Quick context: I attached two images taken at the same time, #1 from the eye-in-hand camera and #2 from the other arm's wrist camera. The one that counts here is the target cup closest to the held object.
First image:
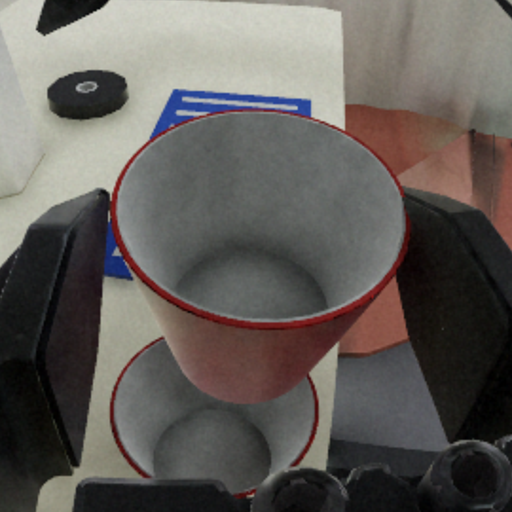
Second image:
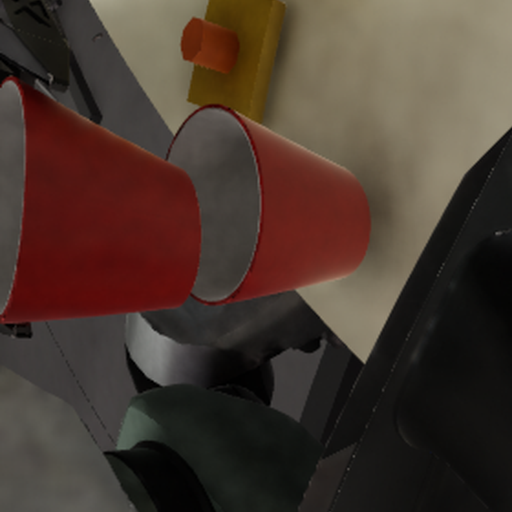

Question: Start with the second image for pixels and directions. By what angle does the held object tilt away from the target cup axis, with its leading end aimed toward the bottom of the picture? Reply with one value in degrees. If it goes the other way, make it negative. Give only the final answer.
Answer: 2

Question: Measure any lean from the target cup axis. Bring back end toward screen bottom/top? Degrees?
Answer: Toward screen bottom, 2°

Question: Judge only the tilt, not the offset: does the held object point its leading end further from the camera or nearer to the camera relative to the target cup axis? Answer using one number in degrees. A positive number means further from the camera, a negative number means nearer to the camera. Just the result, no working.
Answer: -6

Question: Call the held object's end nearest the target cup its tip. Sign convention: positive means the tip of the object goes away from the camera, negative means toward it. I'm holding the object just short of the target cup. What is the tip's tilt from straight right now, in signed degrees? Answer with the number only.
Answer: -6

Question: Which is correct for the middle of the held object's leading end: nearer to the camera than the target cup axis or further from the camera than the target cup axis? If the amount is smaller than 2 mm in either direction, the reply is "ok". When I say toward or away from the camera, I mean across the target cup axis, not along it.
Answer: Nearer

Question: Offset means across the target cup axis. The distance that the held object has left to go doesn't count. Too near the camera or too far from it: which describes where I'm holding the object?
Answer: Too near the camera.
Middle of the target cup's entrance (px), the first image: (214, 404)
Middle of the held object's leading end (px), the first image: (245, 339)
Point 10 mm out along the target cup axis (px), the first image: (215, 384)
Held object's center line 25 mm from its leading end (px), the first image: (253, 280)
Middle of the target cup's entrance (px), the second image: (206, 203)
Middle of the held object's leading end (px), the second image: (172, 236)
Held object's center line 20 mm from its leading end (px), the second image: (104, 223)
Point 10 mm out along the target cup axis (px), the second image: (177, 198)
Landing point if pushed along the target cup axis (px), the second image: (219, 243)
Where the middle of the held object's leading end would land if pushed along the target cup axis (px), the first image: (241, 373)

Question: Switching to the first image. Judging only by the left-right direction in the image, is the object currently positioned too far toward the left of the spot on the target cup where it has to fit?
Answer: No

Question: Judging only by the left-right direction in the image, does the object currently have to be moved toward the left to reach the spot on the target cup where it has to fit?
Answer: Yes
